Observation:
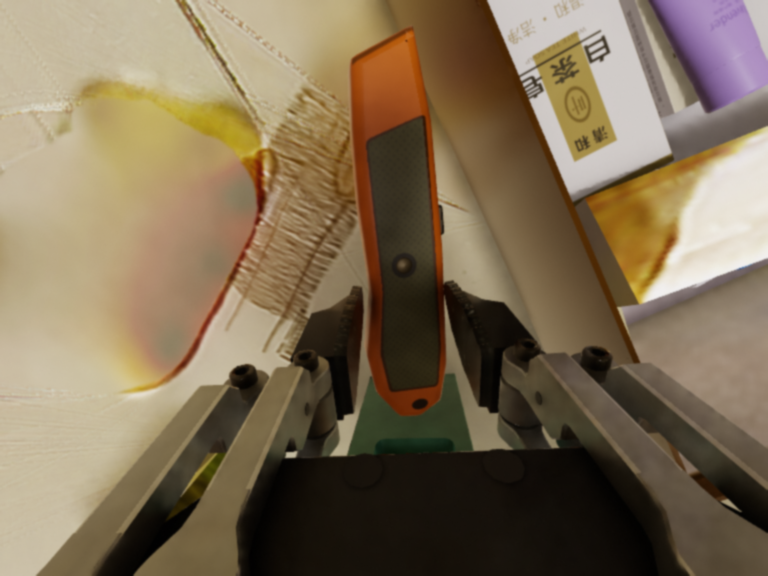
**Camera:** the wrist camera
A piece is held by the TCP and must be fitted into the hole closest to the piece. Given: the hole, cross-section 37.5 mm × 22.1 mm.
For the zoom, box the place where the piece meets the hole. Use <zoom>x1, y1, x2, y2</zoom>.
<zoom>170, 106, 640, 576</zoom>
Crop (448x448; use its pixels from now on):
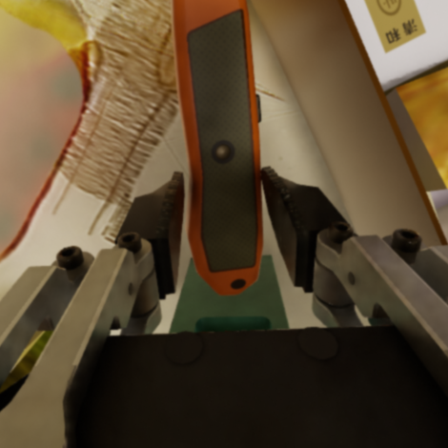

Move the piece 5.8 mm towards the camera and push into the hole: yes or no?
No. Swing the piece's back end 6 degrees away from the camera, pivoting on its leading end. Turn it 15 degrees clockwise, as seen from its back end. Then make that move, and push it straight in.

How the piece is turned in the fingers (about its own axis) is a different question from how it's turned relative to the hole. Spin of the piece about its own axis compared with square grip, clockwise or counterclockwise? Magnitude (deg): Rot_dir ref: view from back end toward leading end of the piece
10 degrees counterclockwise

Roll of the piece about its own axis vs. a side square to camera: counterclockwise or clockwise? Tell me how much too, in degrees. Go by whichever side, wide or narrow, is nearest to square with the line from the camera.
11 degrees counterclockwise

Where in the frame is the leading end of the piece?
[230, 287]

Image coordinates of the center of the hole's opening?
[232, 331]

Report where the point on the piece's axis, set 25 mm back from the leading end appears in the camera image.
[226, 242]

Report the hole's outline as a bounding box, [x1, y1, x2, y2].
[192, 316, 273, 348]

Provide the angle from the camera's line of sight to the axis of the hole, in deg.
52

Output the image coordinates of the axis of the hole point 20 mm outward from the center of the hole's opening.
[229, 293]

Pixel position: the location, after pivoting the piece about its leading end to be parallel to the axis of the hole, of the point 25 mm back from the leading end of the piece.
[226, 239]

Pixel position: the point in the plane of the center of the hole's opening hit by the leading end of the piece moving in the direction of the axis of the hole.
[232, 323]

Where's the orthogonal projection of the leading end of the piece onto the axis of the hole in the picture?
[229, 294]
